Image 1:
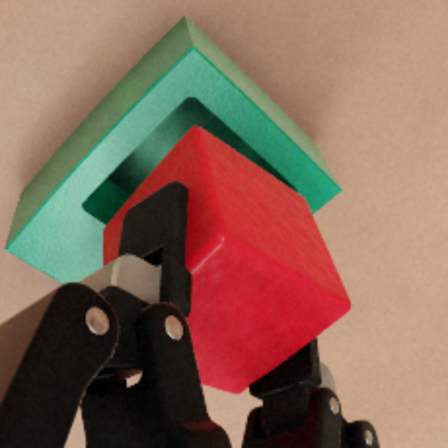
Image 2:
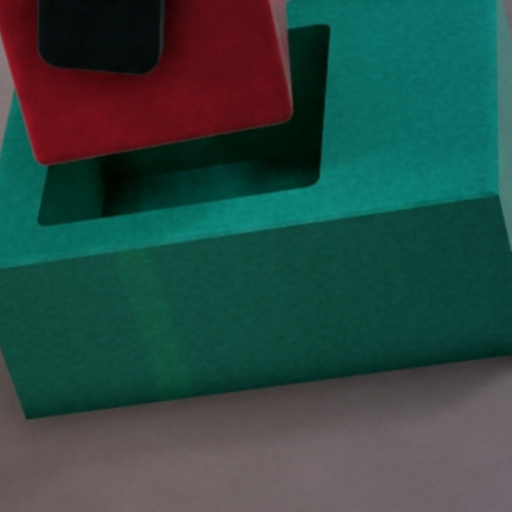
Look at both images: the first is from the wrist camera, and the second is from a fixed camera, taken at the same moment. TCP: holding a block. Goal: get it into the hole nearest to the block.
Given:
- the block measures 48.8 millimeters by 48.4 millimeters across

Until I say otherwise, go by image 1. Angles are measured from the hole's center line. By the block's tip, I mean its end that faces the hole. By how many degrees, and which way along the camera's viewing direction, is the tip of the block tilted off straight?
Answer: 4° toward the camera
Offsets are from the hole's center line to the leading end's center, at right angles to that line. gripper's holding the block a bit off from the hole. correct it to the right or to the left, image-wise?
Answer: to the left
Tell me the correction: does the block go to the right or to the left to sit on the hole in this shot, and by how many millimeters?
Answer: To the left, 3.4 millimeters
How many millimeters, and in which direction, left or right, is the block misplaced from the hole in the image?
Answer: 3.4 mm, right
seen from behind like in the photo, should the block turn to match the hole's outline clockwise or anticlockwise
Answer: clockwise
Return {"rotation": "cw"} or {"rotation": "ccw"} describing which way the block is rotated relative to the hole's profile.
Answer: {"rotation": "ccw"}
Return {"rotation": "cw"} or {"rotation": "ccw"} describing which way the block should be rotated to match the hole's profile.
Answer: {"rotation": "cw"}
